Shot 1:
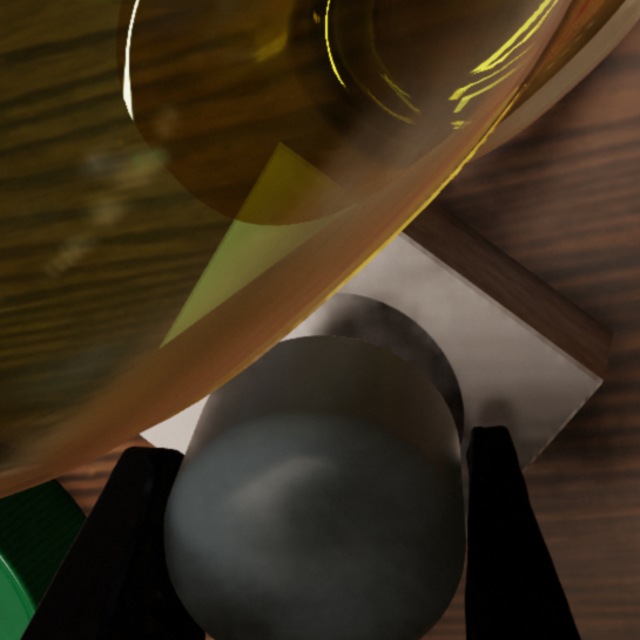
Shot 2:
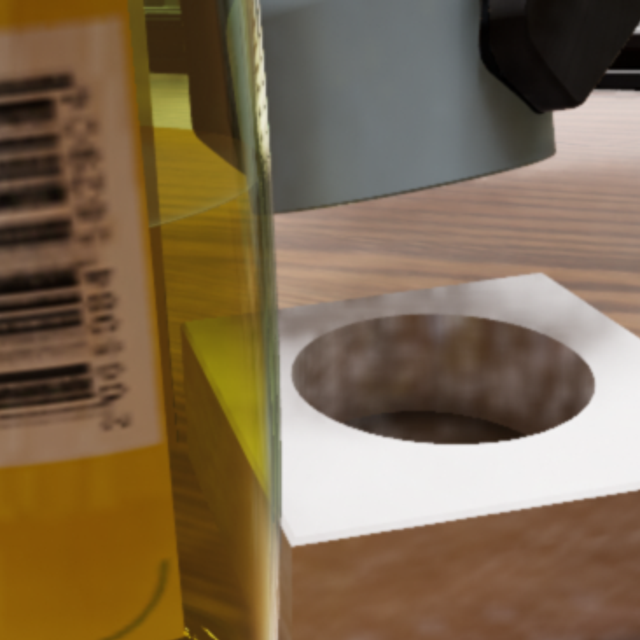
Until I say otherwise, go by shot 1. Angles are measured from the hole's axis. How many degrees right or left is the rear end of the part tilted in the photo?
15° right.
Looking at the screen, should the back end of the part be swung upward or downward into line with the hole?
upward
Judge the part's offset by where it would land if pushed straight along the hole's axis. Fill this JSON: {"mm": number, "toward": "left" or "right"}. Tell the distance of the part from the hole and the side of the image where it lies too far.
{"mm": 5, "toward": "right"}
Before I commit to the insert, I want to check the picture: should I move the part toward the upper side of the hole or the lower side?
Move it toward the lower side in the picture.
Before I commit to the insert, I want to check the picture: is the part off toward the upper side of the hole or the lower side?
It's off toward the upper side in the picture.
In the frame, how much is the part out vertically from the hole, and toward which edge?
4 mm, toward the top edge
